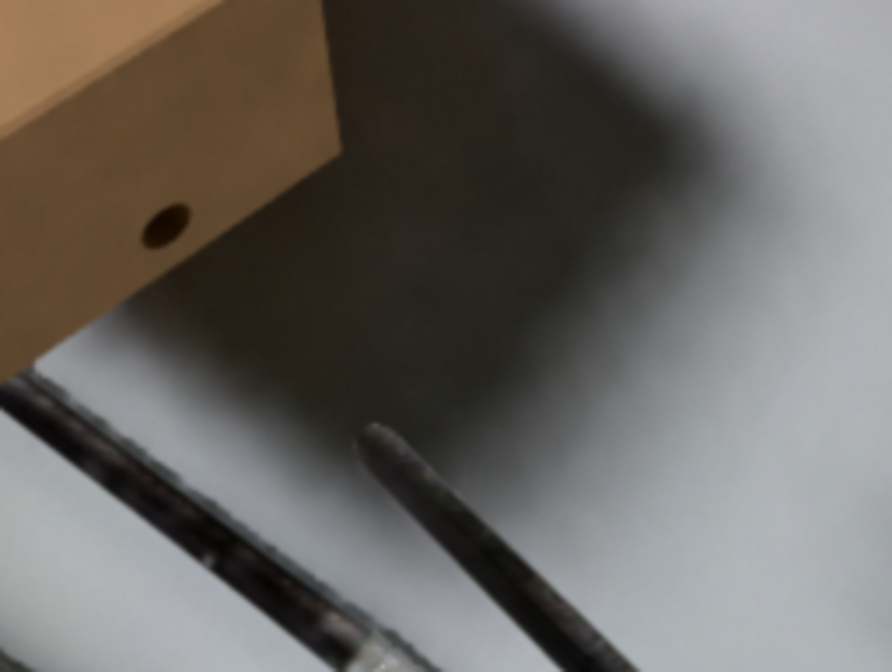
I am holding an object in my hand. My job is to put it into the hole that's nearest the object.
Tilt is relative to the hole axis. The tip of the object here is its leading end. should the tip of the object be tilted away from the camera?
no

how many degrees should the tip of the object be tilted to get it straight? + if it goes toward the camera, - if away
+11.0°

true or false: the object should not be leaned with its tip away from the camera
true

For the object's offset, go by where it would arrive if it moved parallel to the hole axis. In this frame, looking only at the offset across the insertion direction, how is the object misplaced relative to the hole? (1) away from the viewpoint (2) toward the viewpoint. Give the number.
2

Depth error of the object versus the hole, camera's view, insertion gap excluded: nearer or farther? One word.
nearer

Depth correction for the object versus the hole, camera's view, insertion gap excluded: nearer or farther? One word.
farther
